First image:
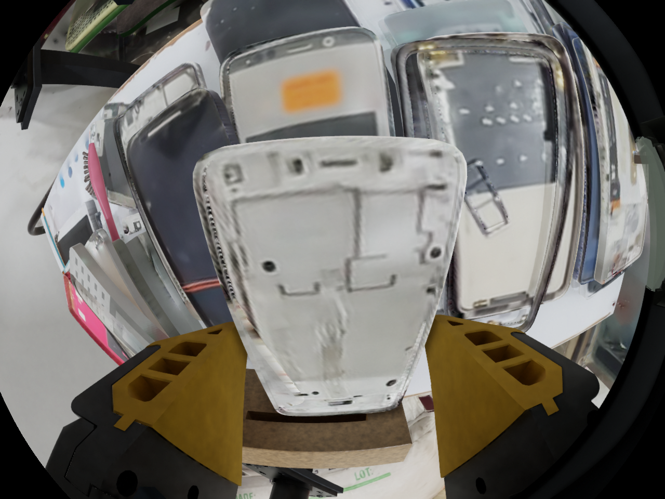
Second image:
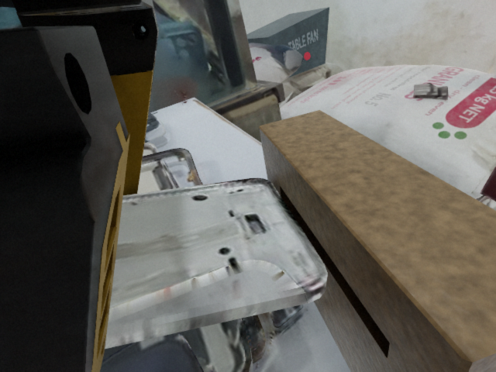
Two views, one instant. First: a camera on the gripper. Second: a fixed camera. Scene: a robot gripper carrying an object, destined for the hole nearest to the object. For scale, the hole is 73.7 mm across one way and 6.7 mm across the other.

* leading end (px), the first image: (338, 411)
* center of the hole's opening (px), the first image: (305, 418)
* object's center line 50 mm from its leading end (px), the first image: (337, 370)
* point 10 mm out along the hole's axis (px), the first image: (303, 410)
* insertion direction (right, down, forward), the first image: [0.05, 0.93, 0.37]
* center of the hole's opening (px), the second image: (317, 245)
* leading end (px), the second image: (293, 221)
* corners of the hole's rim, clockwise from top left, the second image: (279, 184), (389, 343), (387, 358), (281, 197)
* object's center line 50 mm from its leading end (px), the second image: (164, 242)
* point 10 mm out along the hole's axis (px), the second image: (289, 254)
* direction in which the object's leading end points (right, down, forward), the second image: [0.97, -0.14, 0.18]
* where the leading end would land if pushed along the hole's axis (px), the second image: (295, 220)
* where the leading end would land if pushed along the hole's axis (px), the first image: (338, 412)
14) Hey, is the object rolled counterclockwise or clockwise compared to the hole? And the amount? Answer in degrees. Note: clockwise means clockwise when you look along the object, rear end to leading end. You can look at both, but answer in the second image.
counterclockwise, 0.7 degrees
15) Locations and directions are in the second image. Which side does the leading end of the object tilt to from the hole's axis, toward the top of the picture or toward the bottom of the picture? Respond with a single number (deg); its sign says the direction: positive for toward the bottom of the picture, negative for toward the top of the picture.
6.9
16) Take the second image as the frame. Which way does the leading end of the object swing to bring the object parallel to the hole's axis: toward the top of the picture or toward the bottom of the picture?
up
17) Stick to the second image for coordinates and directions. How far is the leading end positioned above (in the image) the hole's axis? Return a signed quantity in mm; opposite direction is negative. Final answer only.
11
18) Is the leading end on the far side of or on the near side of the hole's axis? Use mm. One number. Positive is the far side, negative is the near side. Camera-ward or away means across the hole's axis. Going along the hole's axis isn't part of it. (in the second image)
17
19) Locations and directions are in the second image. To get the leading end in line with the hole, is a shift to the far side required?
no
